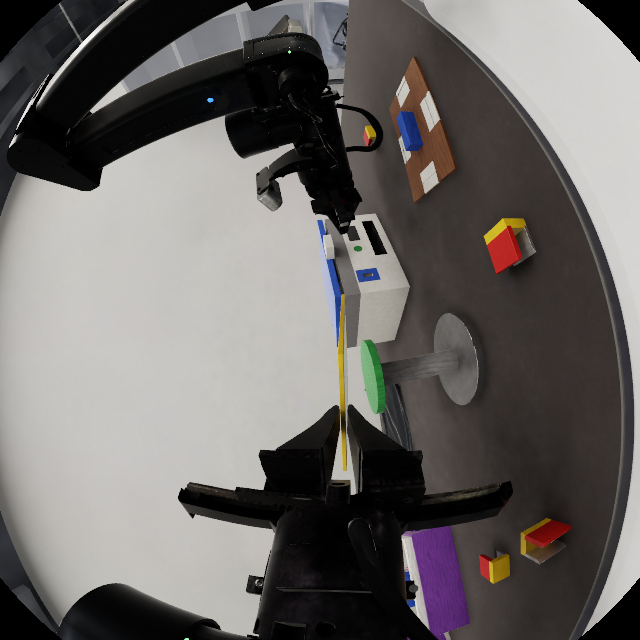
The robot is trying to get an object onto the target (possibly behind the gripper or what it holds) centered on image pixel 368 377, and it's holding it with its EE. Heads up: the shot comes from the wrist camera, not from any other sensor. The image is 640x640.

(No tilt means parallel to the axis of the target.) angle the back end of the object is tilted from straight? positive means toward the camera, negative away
-6°

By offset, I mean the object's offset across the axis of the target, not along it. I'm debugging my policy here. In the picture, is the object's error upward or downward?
Upward

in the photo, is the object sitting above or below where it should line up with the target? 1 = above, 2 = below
1

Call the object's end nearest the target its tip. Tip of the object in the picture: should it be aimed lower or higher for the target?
higher
